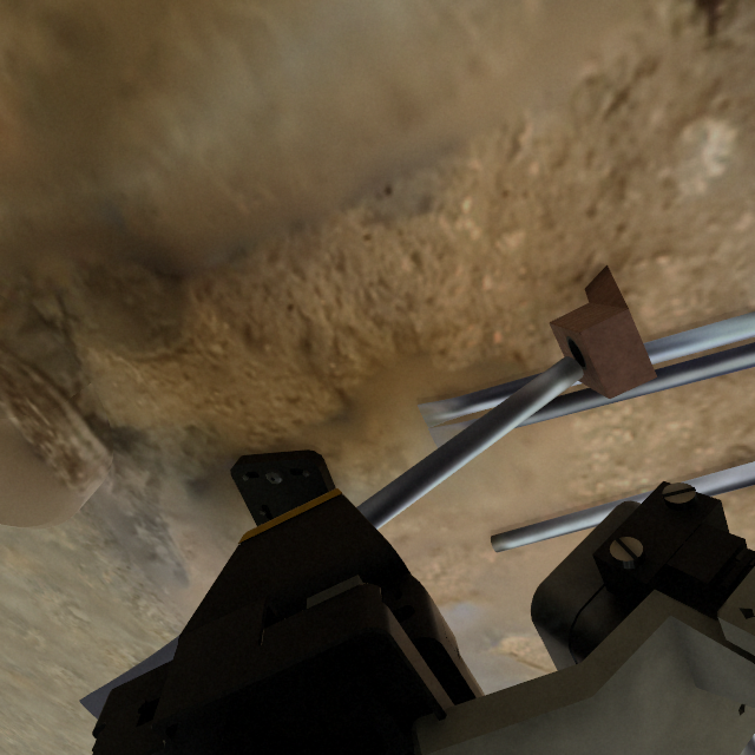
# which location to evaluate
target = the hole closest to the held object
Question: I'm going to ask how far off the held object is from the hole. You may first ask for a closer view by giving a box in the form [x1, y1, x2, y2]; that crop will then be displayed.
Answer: [470, 320, 610, 460]
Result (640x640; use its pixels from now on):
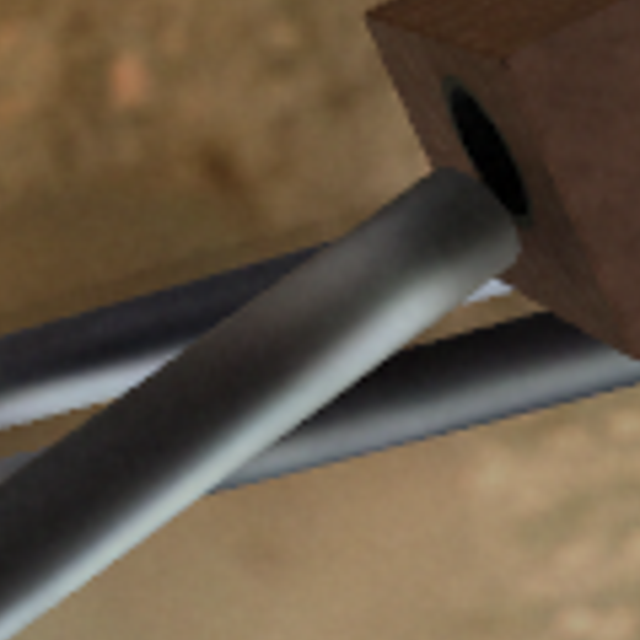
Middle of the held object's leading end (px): (470, 218)
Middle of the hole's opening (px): (487, 152)
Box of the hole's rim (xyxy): [449, 87, 526, 216]
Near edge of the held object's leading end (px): (500, 200)
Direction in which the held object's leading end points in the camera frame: [0.81, -0.54, 0.22]
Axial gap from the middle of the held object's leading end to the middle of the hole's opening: 4.2 mm
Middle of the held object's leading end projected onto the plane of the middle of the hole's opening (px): (513, 197)
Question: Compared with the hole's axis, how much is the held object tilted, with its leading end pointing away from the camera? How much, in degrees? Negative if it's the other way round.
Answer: 19
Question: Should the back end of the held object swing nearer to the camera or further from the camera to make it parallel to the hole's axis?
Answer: Further
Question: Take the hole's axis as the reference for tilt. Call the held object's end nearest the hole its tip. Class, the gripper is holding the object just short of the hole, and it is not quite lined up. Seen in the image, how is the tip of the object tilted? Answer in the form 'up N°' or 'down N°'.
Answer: up 9°
